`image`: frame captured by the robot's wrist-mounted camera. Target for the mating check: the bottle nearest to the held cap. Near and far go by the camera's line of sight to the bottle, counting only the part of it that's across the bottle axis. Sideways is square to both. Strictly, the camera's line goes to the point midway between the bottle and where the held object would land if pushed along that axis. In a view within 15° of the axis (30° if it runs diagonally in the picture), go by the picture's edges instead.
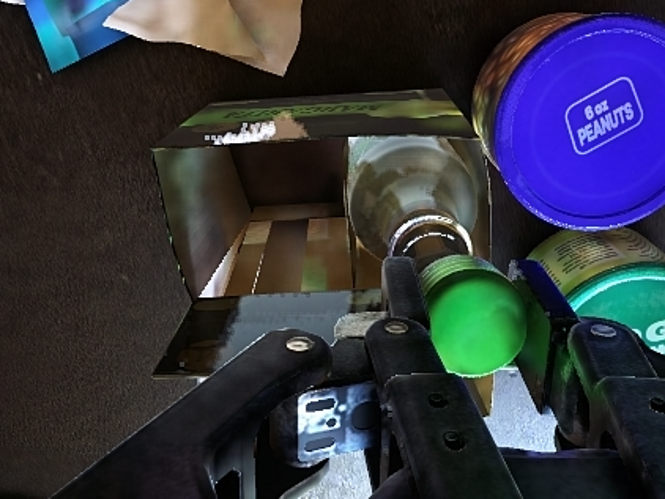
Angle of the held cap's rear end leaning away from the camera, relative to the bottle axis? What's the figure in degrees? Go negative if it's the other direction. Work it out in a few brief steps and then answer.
If it were straight, the held cap would be seen about 28° from end-on
It's seen about 17° from end-on
Its rear end leans 28 - 17 = 11° nearer to the camera, so its leading end points further from the camera
Answer: -11

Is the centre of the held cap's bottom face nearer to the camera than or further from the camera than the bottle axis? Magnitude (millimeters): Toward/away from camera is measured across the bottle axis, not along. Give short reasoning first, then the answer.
Leading end at (459, 304), bottle at (439, 281)
Gap along the axis ≈ 16.4 mm
Pushed straight on, it lands at (449, 277)
Its miss has a component of 0.3 px nearer to the camera
Scale that way ≈ 3.31 px/mm
Offset = 0.3 / 3.31 = 0.1 mm
Answer: 0.1 mm nearer
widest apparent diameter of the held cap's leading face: 103 px
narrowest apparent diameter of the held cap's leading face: 99 px
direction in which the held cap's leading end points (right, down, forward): [-0.01, -0.13, 0.99]
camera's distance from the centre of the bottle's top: 18.6 cm
